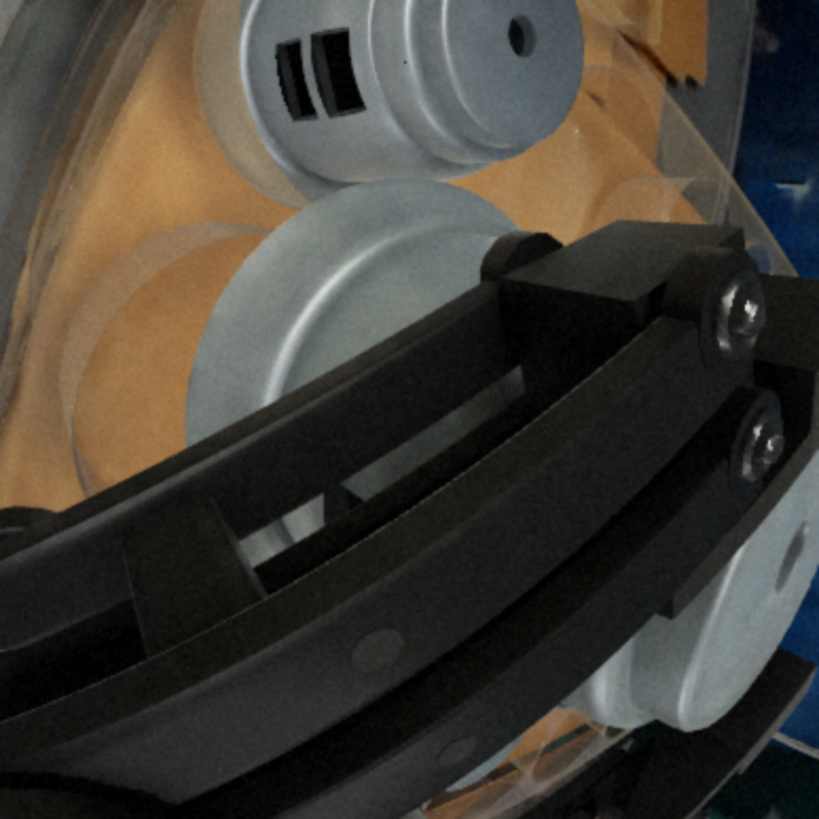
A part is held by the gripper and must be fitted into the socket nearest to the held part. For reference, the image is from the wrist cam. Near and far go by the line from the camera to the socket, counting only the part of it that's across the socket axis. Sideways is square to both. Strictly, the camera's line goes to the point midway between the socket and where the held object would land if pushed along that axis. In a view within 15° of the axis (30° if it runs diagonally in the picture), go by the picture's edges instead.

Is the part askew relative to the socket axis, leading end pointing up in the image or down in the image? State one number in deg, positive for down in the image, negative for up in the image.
0
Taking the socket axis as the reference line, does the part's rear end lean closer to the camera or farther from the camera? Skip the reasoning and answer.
Closer
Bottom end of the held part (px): [401, 401]
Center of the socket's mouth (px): [273, 429]
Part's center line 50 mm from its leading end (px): [595, 487]
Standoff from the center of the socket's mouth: 36 mm
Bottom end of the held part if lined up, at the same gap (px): [352, 493]
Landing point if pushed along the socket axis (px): [314, 354]
